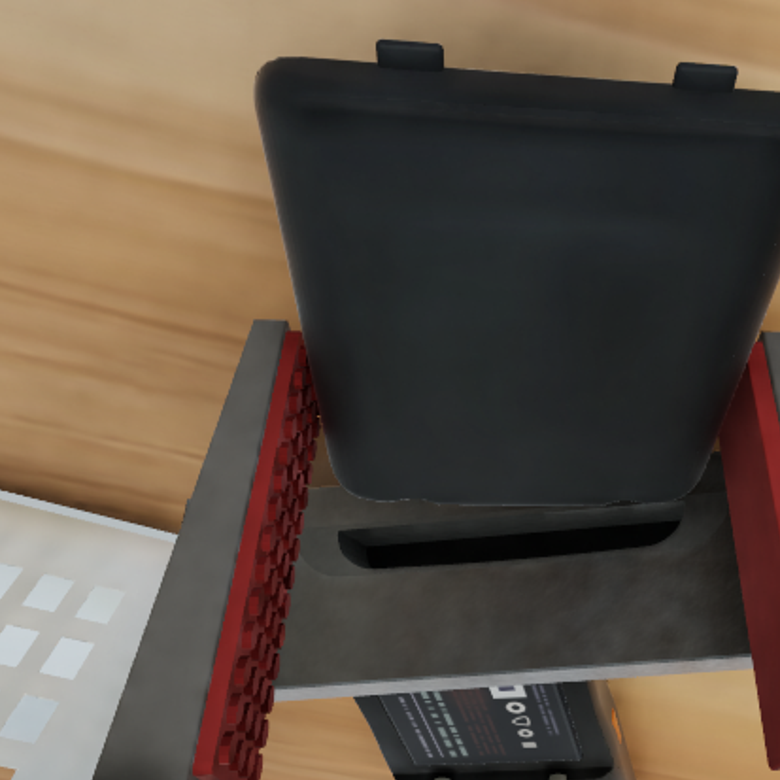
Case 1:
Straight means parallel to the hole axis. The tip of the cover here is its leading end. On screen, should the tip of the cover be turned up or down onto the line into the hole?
up
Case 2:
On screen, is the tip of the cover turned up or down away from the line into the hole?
down
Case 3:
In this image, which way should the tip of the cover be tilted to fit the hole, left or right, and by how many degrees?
Right, 15 degrees
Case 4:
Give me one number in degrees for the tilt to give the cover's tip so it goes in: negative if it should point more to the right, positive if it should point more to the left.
-15°
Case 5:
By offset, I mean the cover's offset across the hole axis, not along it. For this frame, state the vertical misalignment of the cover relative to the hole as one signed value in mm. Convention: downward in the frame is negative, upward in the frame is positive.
+5.6 mm
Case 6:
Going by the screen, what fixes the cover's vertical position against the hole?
Bring it lower
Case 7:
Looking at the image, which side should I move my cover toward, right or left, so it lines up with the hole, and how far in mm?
Left, 4.3 mm
